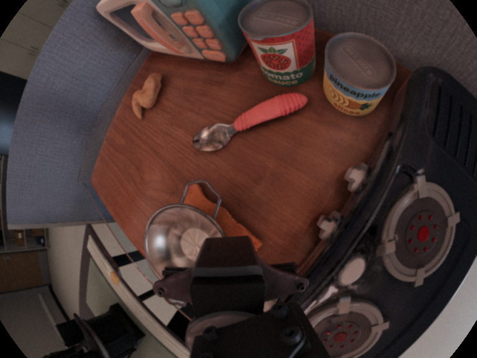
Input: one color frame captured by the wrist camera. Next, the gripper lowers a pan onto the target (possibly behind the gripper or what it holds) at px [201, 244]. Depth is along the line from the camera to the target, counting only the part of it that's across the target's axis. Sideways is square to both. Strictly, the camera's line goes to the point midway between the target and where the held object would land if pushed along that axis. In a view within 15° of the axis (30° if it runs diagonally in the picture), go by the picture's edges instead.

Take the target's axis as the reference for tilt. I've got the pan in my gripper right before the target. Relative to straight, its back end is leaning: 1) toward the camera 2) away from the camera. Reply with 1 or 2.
1
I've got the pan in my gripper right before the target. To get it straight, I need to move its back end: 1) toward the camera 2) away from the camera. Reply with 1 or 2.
2
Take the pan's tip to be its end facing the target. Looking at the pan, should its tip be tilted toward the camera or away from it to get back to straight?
toward
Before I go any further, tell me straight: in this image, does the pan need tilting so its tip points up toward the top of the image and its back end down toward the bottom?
No
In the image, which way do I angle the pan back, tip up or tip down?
Tip down
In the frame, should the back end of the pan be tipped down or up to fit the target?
up
